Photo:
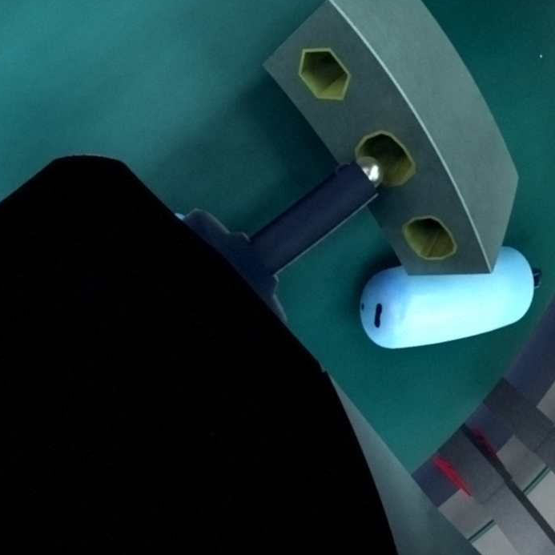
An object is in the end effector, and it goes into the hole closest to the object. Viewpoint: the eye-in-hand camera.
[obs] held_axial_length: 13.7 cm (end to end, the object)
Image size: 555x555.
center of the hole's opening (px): x=384, y=160
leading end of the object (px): x=379, y=163
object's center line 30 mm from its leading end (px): x=278, y=243
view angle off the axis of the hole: 43 degrees
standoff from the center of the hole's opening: 2.1 mm
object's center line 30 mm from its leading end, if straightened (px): x=307, y=253
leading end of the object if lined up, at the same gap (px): x=380, y=165
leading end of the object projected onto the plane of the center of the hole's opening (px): x=383, y=158

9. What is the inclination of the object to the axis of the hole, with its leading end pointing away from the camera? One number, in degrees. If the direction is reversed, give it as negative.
-27

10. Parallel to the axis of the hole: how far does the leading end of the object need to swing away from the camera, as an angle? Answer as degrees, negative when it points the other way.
+27
